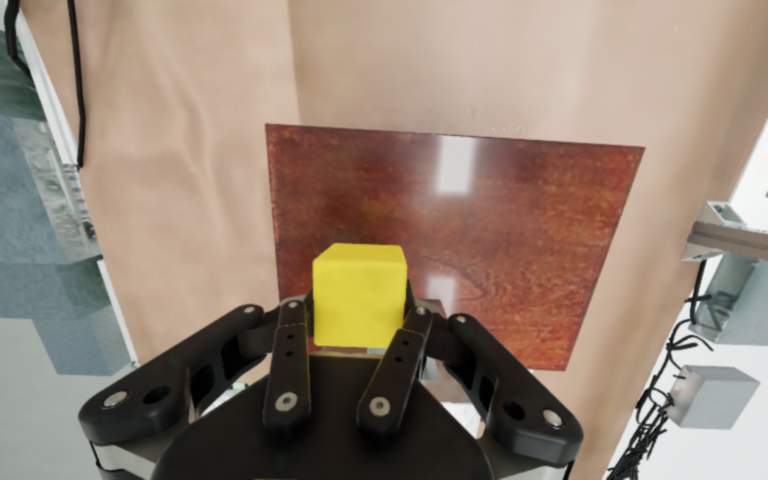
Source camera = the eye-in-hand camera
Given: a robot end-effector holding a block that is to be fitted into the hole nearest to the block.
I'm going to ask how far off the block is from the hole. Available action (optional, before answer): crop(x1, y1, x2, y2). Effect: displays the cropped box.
crop(130, 170, 440, 480)
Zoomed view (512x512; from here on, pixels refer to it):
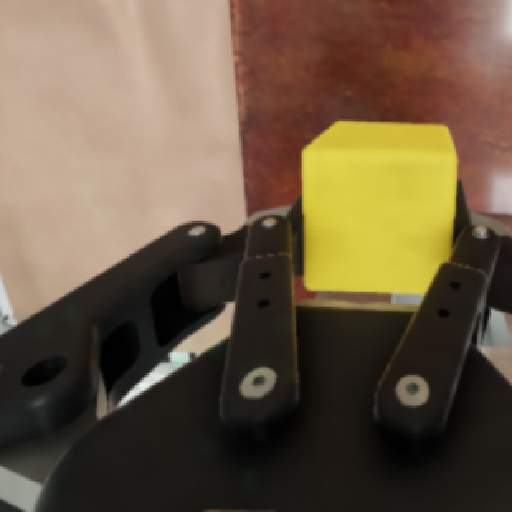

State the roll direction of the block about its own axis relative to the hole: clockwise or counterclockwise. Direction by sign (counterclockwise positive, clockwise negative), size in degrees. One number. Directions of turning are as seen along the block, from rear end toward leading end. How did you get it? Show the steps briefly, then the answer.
Across its leading end, its midline runs from (321, 254) to (445, 259)
Matched to the hole, that would run from (321, 254) to (445, 259)
So it's rolled about 0°
Final answer: 0

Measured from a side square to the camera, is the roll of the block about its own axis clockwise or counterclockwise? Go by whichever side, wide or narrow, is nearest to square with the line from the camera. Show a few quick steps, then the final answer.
Across its leading end, its midline runs from (321, 254) to (445, 259)
Square to the camera, that would run from (320, 257) to (445, 256)
So it's rolled about 5° clockwise
Final answer: Clockwise

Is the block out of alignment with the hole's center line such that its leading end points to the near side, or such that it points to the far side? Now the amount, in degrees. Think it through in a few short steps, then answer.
If it were straight, the block would be seen about 53° from end-on
It's seen about 61° from end-on
Its rear end leans 61 - 53 = 8° to the far side, so its leading end points to the near side
Final answer: 8° to the near side

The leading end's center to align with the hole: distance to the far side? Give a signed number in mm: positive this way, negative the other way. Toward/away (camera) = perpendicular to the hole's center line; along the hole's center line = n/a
19.4

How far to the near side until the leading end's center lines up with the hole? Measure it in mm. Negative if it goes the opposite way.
-19.4
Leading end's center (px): (383, 257)
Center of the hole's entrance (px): (446, 298)
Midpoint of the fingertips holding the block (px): (387, 195)
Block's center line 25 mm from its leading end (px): (385, 197)
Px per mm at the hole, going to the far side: 1.6
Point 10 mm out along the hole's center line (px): (447, 280)
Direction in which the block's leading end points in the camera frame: [-0.04, 0.99, 0.16]
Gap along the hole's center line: 36.0 mm
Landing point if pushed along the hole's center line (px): (382, 328)
